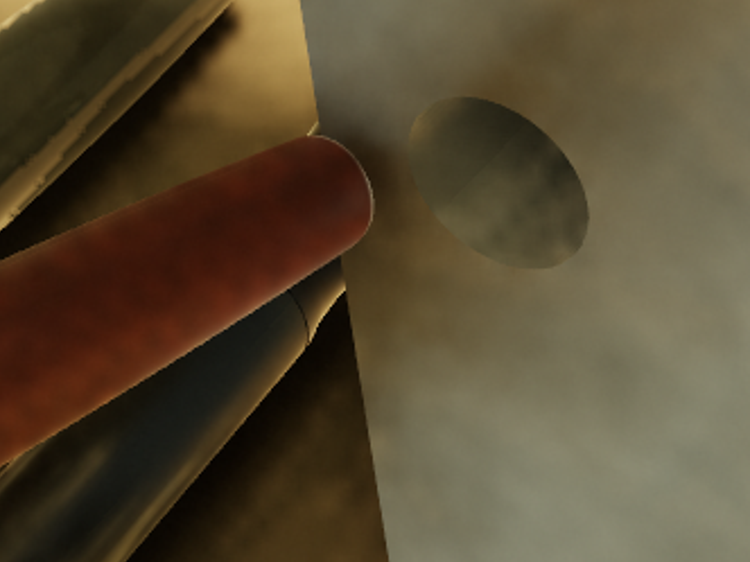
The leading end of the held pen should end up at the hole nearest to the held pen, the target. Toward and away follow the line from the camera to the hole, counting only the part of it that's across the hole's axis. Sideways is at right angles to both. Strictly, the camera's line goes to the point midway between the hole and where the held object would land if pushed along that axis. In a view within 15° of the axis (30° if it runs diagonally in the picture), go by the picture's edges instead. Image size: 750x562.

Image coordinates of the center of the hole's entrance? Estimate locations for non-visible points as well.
(495, 184)
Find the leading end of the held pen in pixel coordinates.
(331, 188)
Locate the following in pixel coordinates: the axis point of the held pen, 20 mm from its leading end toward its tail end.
(111, 303)
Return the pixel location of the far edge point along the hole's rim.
(447, 229)
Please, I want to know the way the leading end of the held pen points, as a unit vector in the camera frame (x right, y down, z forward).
[0.71, -0.32, 0.63]
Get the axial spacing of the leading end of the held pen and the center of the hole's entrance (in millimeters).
4 mm
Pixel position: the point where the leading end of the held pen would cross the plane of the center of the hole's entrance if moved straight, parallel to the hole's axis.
(364, 155)
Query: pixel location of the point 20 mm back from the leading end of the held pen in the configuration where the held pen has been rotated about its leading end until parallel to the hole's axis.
(141, 374)
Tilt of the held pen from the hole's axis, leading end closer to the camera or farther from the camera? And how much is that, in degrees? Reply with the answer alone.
Farther, 7°
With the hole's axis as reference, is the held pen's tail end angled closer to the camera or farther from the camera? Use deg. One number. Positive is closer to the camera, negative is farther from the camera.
+7
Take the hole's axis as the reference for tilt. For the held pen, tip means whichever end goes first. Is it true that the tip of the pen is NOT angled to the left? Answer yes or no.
yes
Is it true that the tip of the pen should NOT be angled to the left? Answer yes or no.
no
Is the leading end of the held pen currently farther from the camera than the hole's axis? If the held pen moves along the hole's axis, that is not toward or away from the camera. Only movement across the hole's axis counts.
Yes
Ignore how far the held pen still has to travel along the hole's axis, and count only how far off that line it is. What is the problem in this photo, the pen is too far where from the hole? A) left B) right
A
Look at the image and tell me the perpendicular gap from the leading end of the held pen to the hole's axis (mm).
10 mm
